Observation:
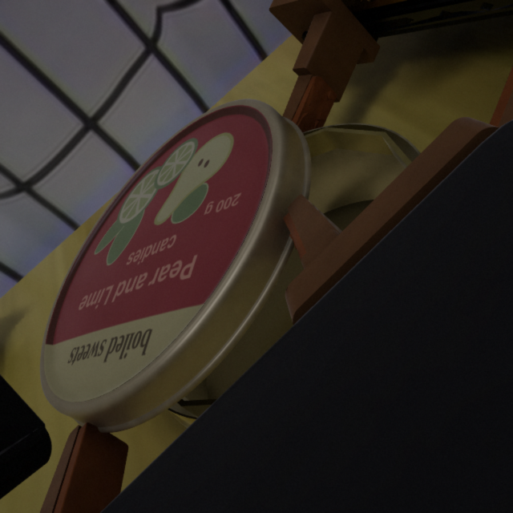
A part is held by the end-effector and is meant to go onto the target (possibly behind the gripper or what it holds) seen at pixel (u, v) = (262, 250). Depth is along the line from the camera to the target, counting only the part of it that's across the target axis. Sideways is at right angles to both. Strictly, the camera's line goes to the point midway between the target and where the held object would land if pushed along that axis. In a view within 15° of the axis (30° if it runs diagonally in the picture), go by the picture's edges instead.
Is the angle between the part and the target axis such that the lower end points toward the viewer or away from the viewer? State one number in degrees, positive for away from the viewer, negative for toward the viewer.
-4

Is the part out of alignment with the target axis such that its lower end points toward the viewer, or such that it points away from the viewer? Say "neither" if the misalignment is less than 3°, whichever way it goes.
toward

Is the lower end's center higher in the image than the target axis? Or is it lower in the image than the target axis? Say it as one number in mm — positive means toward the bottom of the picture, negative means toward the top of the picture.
18.4

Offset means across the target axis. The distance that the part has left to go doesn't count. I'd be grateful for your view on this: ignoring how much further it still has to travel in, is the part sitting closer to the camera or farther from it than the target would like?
farther

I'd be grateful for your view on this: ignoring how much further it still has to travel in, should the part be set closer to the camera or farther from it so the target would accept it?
closer

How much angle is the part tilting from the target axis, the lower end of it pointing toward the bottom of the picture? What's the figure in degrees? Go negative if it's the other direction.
-7

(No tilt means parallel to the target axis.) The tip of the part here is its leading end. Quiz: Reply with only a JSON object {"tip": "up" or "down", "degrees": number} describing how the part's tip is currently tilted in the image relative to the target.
{"tip": "up", "degrees": 7}

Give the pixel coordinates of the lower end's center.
[174, 259]

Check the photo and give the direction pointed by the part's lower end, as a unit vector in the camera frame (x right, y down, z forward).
[0.68, 0.51, 0.52]

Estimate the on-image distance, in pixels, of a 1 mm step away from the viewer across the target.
2.2

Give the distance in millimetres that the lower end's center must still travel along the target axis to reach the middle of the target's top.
9.5 mm

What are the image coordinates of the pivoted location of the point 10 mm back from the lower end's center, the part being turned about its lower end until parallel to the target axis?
[150, 238]

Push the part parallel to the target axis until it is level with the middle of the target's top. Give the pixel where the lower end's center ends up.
[196, 278]
